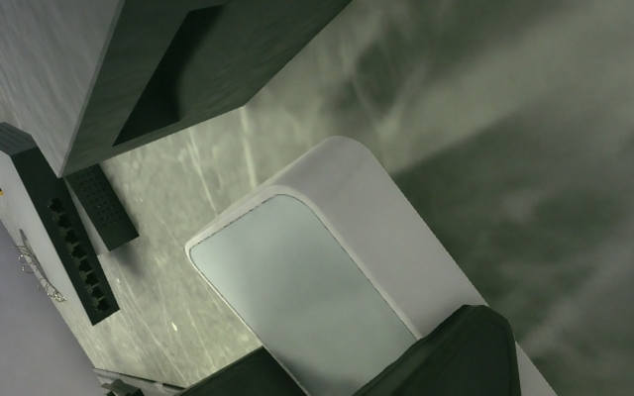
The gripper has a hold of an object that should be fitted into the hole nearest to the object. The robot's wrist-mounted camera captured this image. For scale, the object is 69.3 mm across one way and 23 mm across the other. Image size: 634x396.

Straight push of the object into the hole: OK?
Not yet. Tilt the object's back end 9° left and 3° toward the camera, pivoting on its leading end. Then push it straight in.
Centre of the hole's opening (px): (182, 83)
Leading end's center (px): (248, 194)
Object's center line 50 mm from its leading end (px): (361, 330)
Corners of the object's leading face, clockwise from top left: (180, 245), (231, 202), (338, 126), (278, 179)
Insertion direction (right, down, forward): [-0.49, -0.87, -0.07]
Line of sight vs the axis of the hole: 74°
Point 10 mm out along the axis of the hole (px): (202, 116)
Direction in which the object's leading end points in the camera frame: [-0.62, -0.77, -0.15]
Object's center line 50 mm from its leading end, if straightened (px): (340, 351)
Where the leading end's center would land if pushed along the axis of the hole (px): (183, 82)
